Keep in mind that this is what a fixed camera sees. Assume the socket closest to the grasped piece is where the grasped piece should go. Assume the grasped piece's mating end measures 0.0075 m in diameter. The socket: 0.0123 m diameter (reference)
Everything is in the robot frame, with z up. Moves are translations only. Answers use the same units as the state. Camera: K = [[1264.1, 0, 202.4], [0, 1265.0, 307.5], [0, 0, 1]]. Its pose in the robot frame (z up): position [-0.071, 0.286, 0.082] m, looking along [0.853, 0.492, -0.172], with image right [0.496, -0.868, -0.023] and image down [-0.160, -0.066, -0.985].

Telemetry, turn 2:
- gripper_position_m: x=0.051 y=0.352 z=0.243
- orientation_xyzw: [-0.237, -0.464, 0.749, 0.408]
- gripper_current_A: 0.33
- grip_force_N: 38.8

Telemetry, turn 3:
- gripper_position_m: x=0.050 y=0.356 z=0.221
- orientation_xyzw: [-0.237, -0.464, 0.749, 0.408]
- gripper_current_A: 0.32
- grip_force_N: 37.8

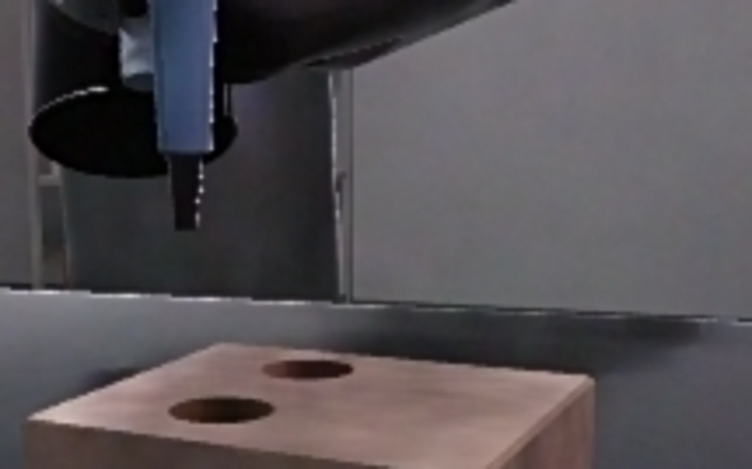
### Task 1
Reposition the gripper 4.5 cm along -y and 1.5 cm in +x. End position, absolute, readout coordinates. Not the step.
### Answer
x=0.065 y=0.311 z=0.221

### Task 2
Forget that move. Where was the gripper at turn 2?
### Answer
x=0.051 y=0.352 z=0.243
